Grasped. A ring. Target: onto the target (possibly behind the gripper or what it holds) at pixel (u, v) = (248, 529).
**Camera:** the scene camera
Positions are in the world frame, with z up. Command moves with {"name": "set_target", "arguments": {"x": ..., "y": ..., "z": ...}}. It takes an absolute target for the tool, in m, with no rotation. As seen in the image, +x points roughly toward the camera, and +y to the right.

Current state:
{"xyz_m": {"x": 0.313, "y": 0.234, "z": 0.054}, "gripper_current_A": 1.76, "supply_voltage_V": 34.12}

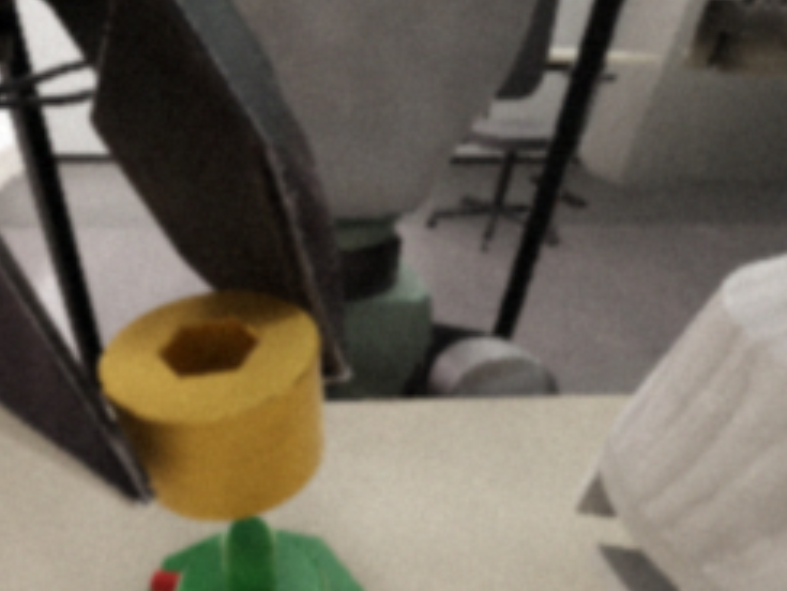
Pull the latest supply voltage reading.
34.12 V
